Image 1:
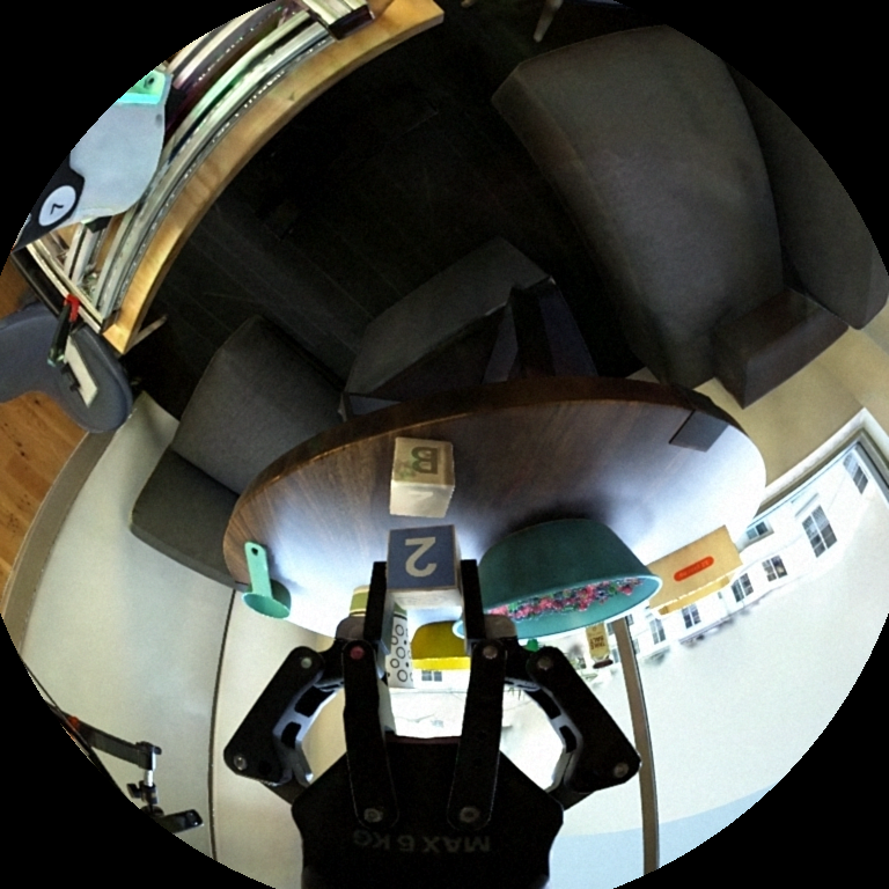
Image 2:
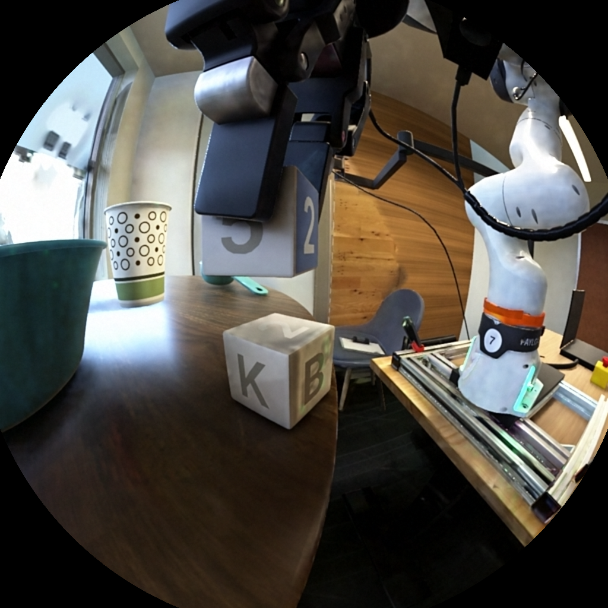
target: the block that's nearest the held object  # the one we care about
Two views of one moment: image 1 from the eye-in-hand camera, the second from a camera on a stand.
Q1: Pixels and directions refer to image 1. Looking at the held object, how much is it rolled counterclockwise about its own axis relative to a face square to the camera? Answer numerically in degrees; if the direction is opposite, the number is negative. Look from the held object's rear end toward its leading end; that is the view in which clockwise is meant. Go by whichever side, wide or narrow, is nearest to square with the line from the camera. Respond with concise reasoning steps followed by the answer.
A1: Across its leading end, its midline runs from (396, 543) to (458, 538)
Square to the camera, that would run from (395, 540) to (458, 540)
So it's rolled about 10° counterclockwise
Answer: 10
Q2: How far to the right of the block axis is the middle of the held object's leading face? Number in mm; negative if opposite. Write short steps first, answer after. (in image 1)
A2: Leading end at (427, 541), block at (420, 501)
Gap along the axis ≈ 20.1 mm
Pushed straight on, it lands at (426, 505)
Its miss has a component of 6.7 px right
Scale that way ≈ 2.0 px/mm
Offset = 6.7 / 2.0 = 3.4 mm
Answer: 3.4
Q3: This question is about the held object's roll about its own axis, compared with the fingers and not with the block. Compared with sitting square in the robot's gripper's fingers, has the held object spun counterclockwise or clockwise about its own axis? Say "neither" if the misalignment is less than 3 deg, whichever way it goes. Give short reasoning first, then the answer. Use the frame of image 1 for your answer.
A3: Across its leading end, its midline runs from (396, 543) to (458, 538)
Square in the fingers, that would run from (395, 541) to (458, 539)
So it's rolled about 6° counterclockwise
Answer: counterclockwise
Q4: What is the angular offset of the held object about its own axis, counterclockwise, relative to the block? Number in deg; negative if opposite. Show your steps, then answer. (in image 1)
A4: Across its leading end, its midline runs from (396, 543) to (458, 538)
Matched to the block, that would run from (395, 538) to (457, 542)
So it's rolled about 18° counterclockwise
Answer: 18
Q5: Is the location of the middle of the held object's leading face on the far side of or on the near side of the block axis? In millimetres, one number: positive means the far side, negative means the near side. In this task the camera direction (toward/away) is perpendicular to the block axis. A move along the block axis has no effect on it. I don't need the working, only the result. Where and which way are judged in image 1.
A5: 3.7
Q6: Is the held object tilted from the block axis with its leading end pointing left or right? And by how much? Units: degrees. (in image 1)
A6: 0 deg
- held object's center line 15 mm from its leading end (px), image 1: (427, 570)
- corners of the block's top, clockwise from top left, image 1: (391, 480), (455, 486), (444, 518), (389, 514)
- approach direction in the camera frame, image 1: [-0.04, -0.72, 0.70]
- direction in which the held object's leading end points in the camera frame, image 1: [-0.03, -0.72, 0.69]
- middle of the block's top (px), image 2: (280, 328)
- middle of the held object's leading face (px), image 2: (264, 271)
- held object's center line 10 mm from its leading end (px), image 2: (264, 241)
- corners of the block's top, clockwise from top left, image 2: (221, 330), (274, 311), (336, 325), (289, 355)
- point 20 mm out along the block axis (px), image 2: (279, 271)
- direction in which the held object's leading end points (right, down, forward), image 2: [-0.01, 0.97, 0.24]
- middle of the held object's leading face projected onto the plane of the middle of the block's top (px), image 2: (266, 329)
